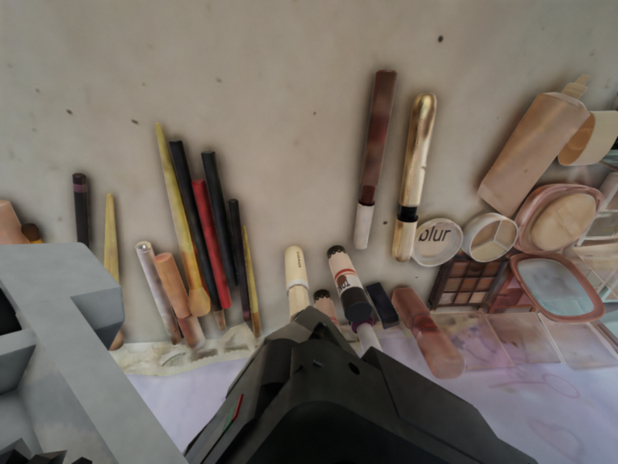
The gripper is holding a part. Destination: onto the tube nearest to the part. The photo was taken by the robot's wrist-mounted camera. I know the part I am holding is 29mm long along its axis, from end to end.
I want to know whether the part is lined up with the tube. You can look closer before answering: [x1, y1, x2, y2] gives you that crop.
[260, 270, 360, 370]
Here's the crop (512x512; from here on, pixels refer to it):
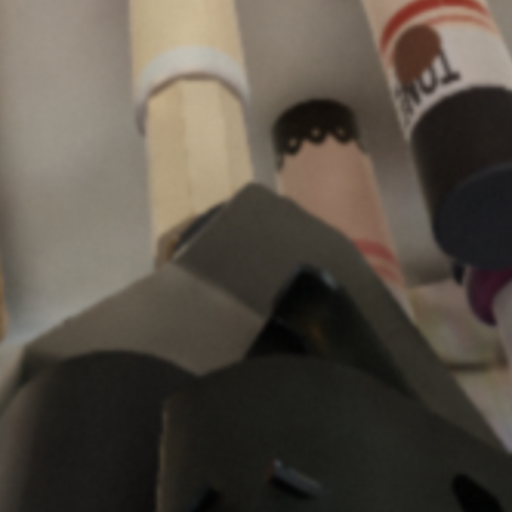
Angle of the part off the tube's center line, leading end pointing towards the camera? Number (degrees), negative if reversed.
-1
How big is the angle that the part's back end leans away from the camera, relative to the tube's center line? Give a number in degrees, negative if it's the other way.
-1
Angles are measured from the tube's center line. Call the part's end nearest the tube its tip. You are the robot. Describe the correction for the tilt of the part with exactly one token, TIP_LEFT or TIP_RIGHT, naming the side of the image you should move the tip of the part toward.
TIP_RIGHT
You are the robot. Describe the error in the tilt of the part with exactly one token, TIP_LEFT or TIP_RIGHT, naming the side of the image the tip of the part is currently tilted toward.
TIP_LEFT
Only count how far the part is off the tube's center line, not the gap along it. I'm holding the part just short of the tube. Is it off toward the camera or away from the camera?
It's off toward the camera.
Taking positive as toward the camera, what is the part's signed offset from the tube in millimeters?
+5 mm
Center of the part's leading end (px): (239, 249)
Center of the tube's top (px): (208, 253)
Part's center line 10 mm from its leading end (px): (266, 312)
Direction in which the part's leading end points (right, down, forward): [-0.32, -0.42, 0.85]
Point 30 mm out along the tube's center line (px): (232, 474)
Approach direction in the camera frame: [-0.11, -0.47, 0.88]
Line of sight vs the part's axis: 48 deg
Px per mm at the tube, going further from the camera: 5.7
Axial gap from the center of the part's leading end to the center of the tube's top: 5 mm
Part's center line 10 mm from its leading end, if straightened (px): (248, 317)
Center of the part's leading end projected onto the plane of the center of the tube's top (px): (235, 221)
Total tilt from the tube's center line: 12 deg
